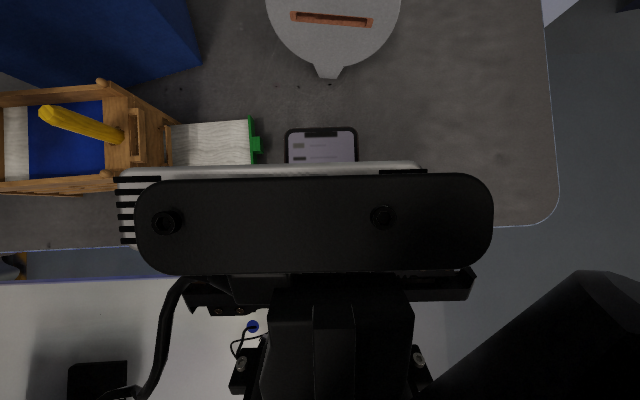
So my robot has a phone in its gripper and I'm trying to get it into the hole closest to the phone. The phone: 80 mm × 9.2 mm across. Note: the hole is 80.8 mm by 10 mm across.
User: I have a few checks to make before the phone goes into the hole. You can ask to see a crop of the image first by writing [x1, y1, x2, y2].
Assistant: [200, 0, 420, 220]
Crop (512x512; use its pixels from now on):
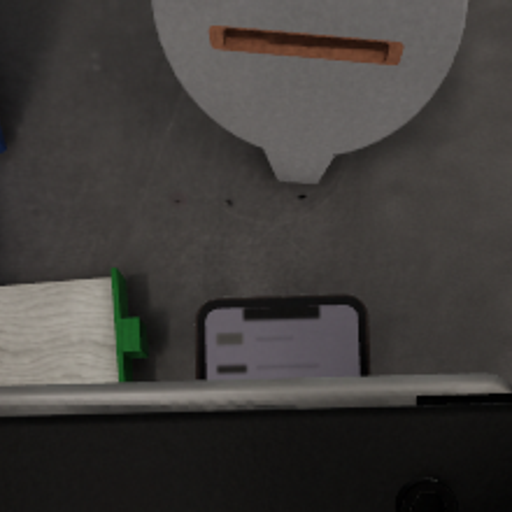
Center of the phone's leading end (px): (280, 298)
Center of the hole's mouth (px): (305, 45)
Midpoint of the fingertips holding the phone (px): (286, 507)
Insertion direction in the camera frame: [0.09, -1.00, 0.04]
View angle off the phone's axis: 66 degrees
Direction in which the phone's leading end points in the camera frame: [-0.03, -1.00, 0.05]
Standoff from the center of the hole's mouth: 127.4 mm
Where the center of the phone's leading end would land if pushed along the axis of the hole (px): (305, 36)
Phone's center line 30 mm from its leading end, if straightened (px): (275, 362)
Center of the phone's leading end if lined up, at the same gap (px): (281, 302)
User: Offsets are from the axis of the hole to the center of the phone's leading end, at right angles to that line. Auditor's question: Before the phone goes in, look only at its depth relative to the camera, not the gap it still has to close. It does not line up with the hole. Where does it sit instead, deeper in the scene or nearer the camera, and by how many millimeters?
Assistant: Nearer the camera, 4.6 mm
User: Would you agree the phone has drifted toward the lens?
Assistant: Yes
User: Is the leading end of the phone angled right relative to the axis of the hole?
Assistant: No
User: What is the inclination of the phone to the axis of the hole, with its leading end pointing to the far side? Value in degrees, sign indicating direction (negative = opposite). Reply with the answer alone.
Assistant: 1
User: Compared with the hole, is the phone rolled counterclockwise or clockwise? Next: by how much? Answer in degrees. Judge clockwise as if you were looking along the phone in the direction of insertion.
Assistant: Counterclockwise, 1 degree
